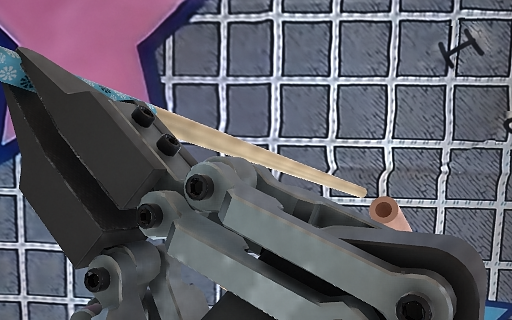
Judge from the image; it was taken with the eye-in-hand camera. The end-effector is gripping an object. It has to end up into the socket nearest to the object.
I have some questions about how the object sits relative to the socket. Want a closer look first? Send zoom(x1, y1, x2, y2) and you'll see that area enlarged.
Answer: zoom(320, 160, 420, 260)
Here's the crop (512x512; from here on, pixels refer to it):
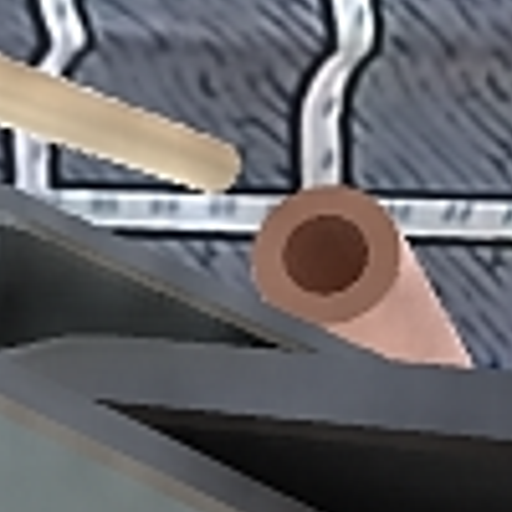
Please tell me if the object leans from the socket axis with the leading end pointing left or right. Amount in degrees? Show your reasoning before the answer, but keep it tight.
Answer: Leading end at x=219, y=168
30 mm back along its center line: x=85, y=120
If it were straight, that would be at x=146, y=58
The difference has a component of 69.3 px left
At about 9.86 px/mm, that's 69.3 / 9.86 = 7.0 mm
Its back end leans asin(7.0 / 30) = 13° that way, so its leading end points right
Answer: 13 degrees right
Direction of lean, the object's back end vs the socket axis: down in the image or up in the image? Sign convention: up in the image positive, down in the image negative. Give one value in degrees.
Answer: -10
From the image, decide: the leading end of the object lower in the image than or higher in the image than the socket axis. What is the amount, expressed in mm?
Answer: 4.4 mm higher
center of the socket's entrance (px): x=325, y=254
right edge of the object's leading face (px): x=244, y=162
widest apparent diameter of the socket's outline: 87 px
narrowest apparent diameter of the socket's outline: 79 px
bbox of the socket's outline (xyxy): [283, 214, 368, 294]
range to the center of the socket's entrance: 31.9 cm
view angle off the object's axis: 28 degrees
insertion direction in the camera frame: [0.41, 0.42, 0.81]
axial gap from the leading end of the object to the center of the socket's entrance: 18.6 mm
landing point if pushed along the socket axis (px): x=259, y=227
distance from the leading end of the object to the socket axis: 8.3 mm
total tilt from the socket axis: 17 degrees
